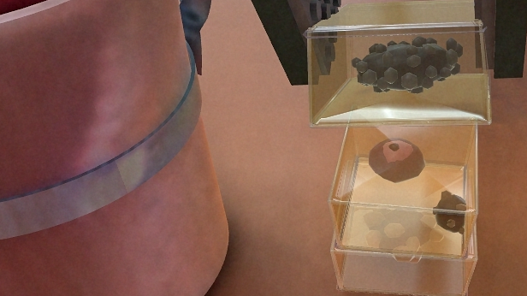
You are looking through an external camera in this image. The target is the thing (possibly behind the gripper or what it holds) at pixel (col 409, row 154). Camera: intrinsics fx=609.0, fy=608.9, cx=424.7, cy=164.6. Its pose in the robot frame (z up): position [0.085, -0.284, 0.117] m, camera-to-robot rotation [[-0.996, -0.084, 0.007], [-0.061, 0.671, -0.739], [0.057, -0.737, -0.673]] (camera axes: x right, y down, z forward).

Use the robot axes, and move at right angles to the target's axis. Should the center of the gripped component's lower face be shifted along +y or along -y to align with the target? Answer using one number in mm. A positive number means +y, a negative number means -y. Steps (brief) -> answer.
Move right ≈ 0.4 mm, along [-1.00, -0.05, 0.00]
Move farther from the camera ≈ 6.8 mm, along [0.05, -1.00, 0.00]
y: 0.4 × -0.05 + 6.8 × -1.0 = -6.8 mm
Answer: -6.8
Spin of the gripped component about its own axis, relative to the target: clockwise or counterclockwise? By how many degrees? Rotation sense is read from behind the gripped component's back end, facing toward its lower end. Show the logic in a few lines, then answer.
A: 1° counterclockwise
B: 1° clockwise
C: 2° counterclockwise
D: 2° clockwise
Across its lower end, its midline runs from [331, 101] to [491, 98]
Matched to the target, that would run from [330, 102] to [491, 97]
So it's rolled about 2° clockwise
Answer: D
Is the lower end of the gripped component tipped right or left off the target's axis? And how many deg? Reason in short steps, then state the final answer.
Lower end at [410, 100]
10 mm back along its center line: [406, 45]
If it were straight, that would be at [412, 52]
The difference has a component of 6.2 px left
At about 5.76 px/mm, that's 6.2 / 5.76 = 1.1 mm
Its back end leans asin(1.1 / 10) = 6° that way, so its lower end points right
Answer: 6° right
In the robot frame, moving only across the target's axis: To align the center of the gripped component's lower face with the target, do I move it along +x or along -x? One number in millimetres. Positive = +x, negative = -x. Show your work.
Move right ≈ 0.4 mm, along [-1.00, -0.05, 0.00]
Move farther from the camera ≈ 6.8 mm, along [0.05, -1.00, 0.00]
x: 0.4 × -1.0 + 6.8 × 0.05 = -0.1 mm
Answer: -0.1
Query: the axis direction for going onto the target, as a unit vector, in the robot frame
[0.00, 0.00, -1.00]
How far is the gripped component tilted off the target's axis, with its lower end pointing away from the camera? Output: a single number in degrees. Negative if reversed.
-21
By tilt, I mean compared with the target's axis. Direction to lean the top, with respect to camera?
Toward the camera.
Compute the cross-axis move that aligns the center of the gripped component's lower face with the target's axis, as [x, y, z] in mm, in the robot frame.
[-0.1, -6.8, 0.0]
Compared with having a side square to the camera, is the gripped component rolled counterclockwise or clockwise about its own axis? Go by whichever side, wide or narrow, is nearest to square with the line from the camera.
clockwise
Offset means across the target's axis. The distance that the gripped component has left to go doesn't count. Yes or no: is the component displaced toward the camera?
Yes
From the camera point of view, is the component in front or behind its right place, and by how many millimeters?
In front, 6.8 mm
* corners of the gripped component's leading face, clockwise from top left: [348, 80], [490, 77], [492, 125], [308, 129]
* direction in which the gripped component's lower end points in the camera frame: [0.05, 0.93, 0.37]
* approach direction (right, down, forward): [-0.06, 0.74, 0.67]
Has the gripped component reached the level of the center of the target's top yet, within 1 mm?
no
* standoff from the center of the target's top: 19.2 mm
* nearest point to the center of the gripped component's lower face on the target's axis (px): [413, 79]
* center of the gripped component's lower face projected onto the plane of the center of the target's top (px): [406, 176]
